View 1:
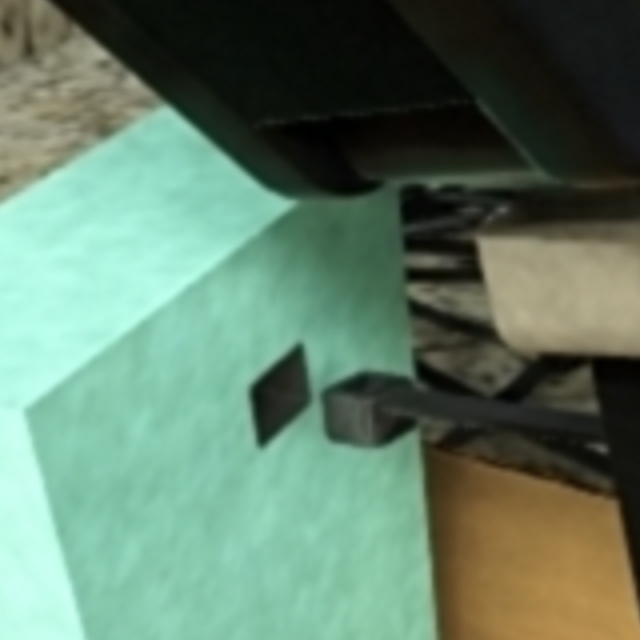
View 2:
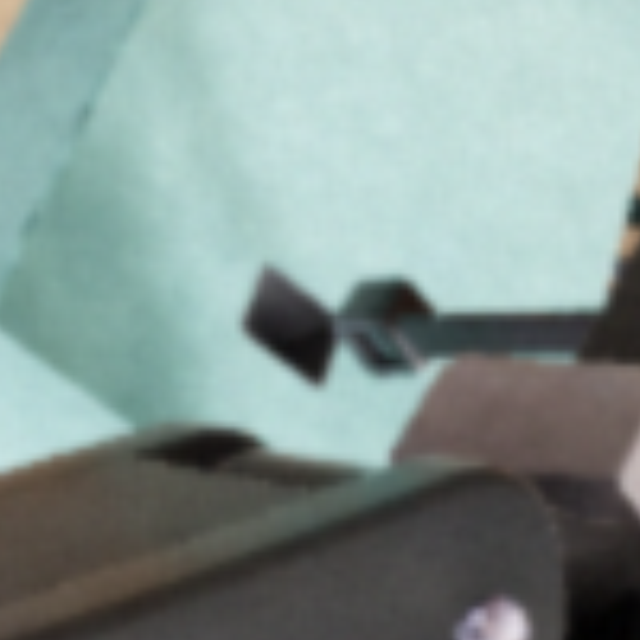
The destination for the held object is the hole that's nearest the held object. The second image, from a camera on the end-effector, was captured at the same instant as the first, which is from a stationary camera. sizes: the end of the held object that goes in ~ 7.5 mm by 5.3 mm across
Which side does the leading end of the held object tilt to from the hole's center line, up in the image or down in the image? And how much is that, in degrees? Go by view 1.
4 deg down

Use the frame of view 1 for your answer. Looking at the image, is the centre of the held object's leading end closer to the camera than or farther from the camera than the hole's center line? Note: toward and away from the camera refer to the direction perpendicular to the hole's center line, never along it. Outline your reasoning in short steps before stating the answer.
View 1: leading end at x=341, y=403, hole at x=281, y=395
View 2: leading end at x=359, y=328, hole at x=293, y=326
Let g be the gap along the axis, d the offset away from view 1's camera, and s the offset downward in view 1
s ≈ -0.5 mm
In view 1 it looks 5.9 mm out along the axis: 0.85 g + 0.52 d = 5.9
In view 2 it looks 2.1 mm across the axis (down is positive): -1.0 d - 0.07 s = 2.1
Solving: g = 8.2 mm, d = -2.1 mm
Answer: Closer

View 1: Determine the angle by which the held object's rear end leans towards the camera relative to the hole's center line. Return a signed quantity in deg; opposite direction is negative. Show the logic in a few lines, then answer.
If it were straight, the held object would be seen about 61° from end-on
It's seen about 47° from end-on
Its rear end leans 61 - 47 = 14° closer to the camera, so its leading end points farther from the camera
Answer: 14

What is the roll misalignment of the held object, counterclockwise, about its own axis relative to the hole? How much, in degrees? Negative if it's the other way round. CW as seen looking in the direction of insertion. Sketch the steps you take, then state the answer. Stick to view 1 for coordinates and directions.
Across its leading end, its midline runs from x=337, y=379 to x=345, y=428
Matched to the hole, that would run from x=334, y=380 to x=348, y=426
So it's rolled about 9° clockwise
Answer: -9
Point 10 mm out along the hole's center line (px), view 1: x=366, y=415
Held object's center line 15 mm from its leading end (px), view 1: x=463, y=420
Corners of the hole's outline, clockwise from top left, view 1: x=250, y=387, x=301, y=342, x=309, y=402, x=260, y=448
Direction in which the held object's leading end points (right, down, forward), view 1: [-0.73, -0.14, 0.67]
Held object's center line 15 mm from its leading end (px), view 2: x=486, y=330
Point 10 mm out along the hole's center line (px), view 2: x=367, y=299
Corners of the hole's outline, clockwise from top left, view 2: x=267, y=265, x=342, y=322, x=319, y=387, x=241, y=329
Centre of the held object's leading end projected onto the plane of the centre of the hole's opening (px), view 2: x=298, y=349
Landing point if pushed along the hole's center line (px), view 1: x=271, y=387

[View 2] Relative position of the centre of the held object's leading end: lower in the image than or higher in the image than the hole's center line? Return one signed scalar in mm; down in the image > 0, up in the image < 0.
2.1
